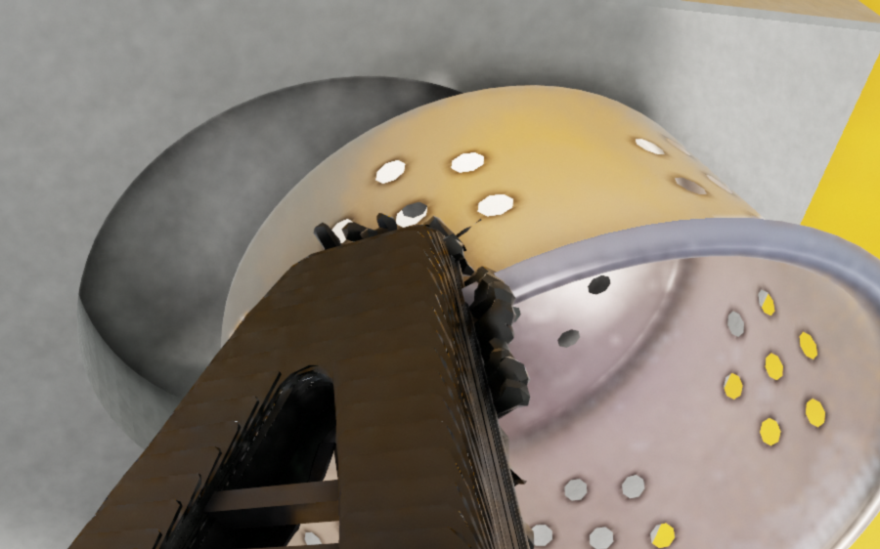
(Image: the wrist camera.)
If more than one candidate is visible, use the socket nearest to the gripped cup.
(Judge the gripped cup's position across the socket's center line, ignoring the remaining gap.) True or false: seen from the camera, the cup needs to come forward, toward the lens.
False

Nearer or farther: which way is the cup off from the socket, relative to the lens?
Nearer

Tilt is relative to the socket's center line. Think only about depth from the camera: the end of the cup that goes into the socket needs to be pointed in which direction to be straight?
Away from the camera

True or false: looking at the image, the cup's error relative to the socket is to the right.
True
